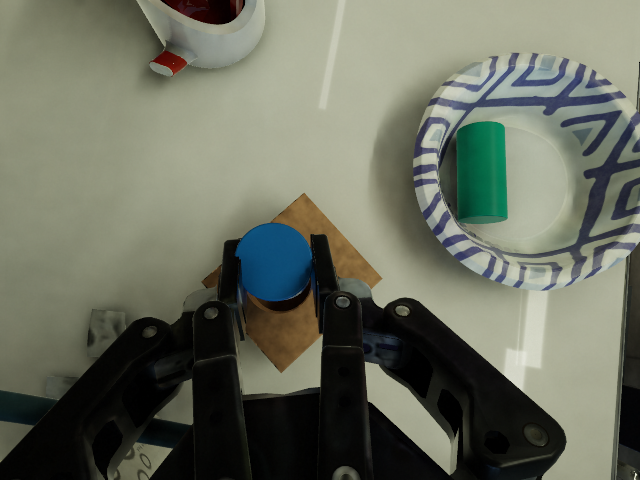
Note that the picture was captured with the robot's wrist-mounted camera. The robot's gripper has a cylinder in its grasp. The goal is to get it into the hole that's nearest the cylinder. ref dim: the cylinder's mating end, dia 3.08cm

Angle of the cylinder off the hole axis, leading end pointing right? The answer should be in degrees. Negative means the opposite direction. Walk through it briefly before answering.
Leading end at (281, 270)
50 mm back along its center line: (277, 261)
If it were straight, that would be at (277, 262)
The difference has a component of 0.5 px left
At about 2.47 px/mm, that's 0.5 / 2.47 = 0.2 mm
Its upper end leans asin(0.2 / 50) = 0° that way
Answer: 0
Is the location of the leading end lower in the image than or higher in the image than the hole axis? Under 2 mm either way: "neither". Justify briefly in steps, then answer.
Leading end at (281, 270), hole at (278, 278)
Gap along the axis ≈ 2.3 mm
Pushed straight in, it lands at (282, 270)
Its miss has a component of 7.6 px up in the image
Scale that way ≈ 1.89 px/mm
Offset = 7.6 / 1.89 = 4.0 mm
Answer: higher
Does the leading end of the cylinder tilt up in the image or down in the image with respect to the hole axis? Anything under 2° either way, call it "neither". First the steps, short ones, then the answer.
Leading end at (281, 270)
50 mm back along its center line: (277, 261)
If it were straight, that would be at (277, 262)
The difference has a component of 1.3 px up in the image
At about 2.45 px/mm, that's 1.3 / 2.45 = 0.5 mm
Its upper end leans asin(0.5 / 50) = 1° that way, so its leading end points down in the image
Answer: neither
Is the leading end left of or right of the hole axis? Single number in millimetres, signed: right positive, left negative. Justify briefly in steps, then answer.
Leading end at (281, 270), hole at (278, 278)
Gap along the axis ≈ 2.3 mm
Pushed straight in, it lands at (282, 270)
Its miss has a component of 3.1 px right
Scale that way ≈ 1.89 px/mm
Offset = 3.1 / 1.89 = 1.6 mm
Answer: 1.6
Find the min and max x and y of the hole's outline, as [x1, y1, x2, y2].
[243, 244, 313, 313]
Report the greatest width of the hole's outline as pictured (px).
70
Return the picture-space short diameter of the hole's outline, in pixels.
69
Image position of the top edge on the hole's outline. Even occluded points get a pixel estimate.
(279, 244)
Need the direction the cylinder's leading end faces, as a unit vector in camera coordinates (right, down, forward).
[-0.05, 0.15, 0.99]
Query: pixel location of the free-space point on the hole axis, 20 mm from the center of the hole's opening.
(277, 276)
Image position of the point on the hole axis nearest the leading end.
(278, 278)
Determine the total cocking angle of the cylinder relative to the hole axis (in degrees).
1
